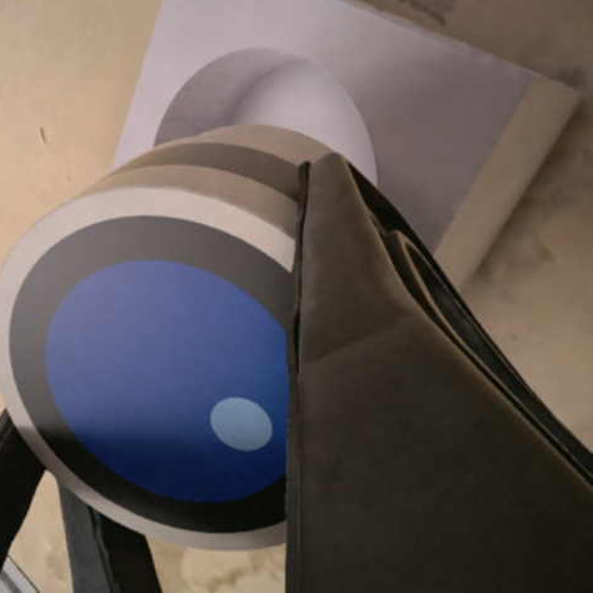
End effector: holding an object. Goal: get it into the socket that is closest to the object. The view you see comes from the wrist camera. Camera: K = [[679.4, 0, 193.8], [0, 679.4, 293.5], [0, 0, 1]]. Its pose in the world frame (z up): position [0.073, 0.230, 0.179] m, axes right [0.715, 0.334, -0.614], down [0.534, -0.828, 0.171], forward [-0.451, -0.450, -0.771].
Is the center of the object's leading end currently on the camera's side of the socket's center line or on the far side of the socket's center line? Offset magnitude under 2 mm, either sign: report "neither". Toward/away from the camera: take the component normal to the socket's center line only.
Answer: Camera's side
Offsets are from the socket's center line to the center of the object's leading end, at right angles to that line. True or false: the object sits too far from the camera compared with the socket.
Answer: False
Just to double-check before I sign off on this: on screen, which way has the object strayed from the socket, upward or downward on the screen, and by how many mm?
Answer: Downward, 13.6 mm
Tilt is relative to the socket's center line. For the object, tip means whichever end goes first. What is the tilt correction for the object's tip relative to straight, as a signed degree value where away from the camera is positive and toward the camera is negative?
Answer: -16.3°
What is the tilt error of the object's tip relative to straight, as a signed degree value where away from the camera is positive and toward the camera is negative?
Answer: +16.3°
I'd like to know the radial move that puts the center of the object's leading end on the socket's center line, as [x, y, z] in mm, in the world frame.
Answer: [-19.5, 2.6, 0.0]
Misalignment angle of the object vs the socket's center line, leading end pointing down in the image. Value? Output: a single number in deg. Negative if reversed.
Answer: -16.4
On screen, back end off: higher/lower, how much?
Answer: Lower, 16.4°
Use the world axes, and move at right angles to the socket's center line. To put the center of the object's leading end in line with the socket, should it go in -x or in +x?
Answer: -x
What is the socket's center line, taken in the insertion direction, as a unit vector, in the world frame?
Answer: [0.00, 0.00, -1.00]
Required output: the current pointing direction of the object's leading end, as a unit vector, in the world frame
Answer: [-0.38, 0.07, -0.92]
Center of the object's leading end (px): (255,256)
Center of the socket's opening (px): (249,189)
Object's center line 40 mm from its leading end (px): (186,365)
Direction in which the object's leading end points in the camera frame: [0.31, -0.42, 0.85]
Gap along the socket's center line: 22.8 mm
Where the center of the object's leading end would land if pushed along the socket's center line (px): (314,242)
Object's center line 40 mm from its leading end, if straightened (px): (100,293)
